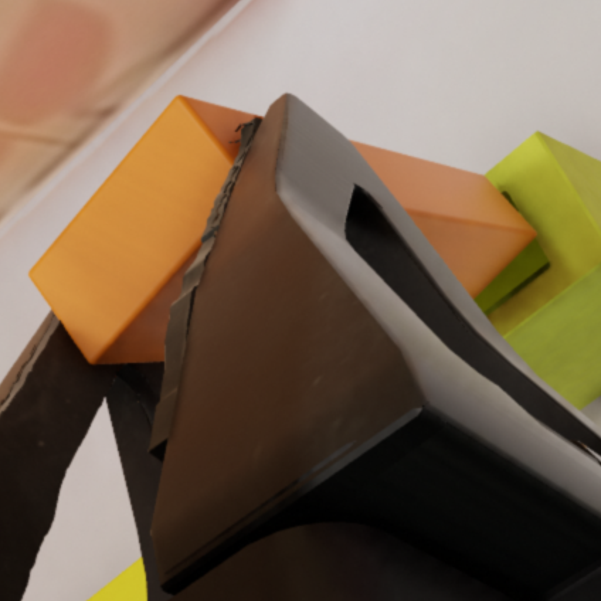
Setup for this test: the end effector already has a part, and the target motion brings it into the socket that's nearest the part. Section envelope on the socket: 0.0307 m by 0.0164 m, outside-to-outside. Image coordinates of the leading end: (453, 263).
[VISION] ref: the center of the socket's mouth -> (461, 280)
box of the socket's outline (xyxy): [378, 189, 552, 369]

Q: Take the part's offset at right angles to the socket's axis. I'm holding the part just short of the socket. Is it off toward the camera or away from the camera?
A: It's off toward the camera.

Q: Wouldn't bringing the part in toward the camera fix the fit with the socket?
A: No

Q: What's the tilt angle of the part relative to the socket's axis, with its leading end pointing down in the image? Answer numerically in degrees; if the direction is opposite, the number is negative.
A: -4

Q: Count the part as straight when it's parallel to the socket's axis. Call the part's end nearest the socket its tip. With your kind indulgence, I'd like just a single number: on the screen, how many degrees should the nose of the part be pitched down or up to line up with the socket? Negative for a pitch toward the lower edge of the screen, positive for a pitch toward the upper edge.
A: -4°
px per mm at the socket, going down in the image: 5.8
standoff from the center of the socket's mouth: 5.0 mm

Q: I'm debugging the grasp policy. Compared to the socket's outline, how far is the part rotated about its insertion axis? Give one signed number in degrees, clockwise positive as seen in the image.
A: -8°

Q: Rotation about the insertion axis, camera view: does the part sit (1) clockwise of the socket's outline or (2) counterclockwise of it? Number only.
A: 2

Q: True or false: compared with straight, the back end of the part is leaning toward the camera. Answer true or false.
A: true
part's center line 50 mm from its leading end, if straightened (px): (262, 208)
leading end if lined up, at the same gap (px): (445, 276)
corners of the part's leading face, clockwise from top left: (483, 173), (539, 234), (422, 351), (371, 290)

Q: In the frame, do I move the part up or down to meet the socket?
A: down
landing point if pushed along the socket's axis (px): (468, 267)
